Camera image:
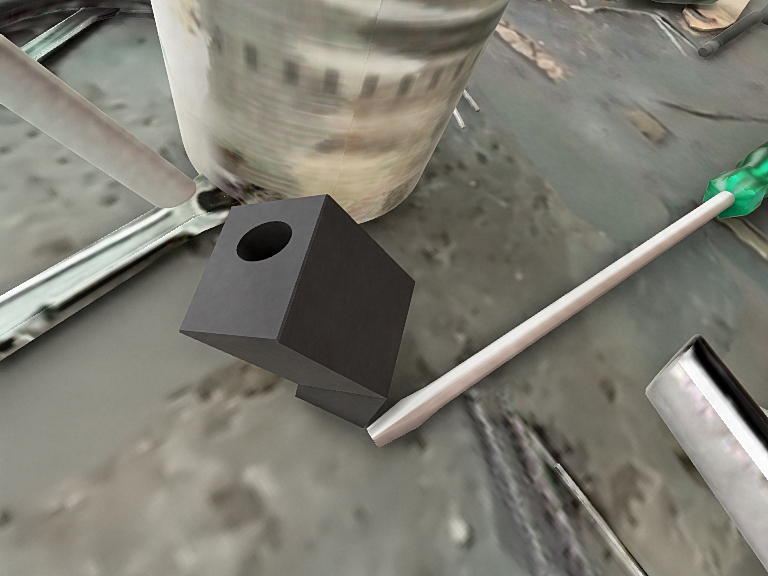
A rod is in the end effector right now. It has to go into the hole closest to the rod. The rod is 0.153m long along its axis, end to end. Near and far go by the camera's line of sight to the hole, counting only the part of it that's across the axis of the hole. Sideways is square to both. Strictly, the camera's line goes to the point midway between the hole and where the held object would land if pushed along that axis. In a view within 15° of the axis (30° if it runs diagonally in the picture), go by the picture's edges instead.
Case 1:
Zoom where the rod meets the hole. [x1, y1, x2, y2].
[0, 10, 360, 370]
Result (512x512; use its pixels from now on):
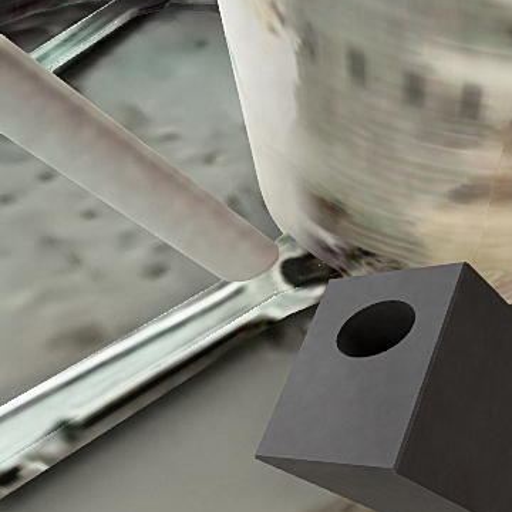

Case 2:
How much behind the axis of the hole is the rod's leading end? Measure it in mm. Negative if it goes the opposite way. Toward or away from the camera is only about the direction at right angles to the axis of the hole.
1.9

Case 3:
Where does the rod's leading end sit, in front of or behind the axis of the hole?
behind

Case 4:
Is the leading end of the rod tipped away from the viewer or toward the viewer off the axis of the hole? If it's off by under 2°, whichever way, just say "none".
none
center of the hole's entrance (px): [374, 328]
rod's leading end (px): [253, 265]
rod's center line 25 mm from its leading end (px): [68, 134]
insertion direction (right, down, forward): [0.49, 0.43, 0.76]
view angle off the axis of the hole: 55°
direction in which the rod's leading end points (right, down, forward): [0.49, 0.44, 0.75]
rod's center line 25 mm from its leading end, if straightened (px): [68, 135]
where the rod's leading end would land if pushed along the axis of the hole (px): [358, 339]
